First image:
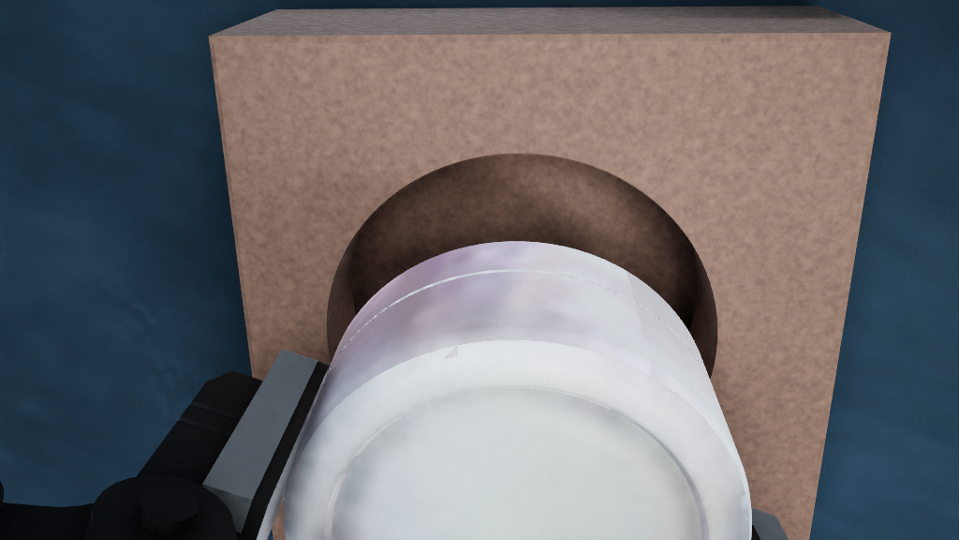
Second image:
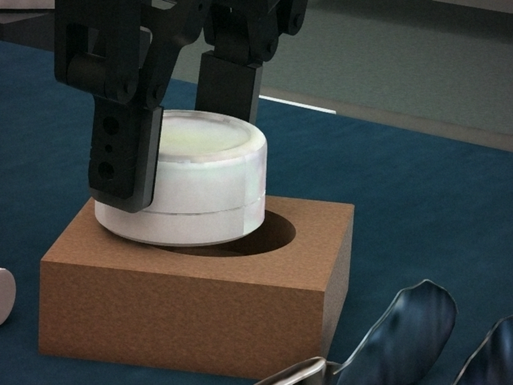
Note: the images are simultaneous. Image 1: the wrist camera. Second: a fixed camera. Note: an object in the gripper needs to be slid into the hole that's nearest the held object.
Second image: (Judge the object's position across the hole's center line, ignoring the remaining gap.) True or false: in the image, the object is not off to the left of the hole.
False

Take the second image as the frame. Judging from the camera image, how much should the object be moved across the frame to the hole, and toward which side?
11.0 mm toward the right

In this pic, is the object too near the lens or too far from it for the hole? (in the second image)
Too far

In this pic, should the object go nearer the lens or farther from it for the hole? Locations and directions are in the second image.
Nearer

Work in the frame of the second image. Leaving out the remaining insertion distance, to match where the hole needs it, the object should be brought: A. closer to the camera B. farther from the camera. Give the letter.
A
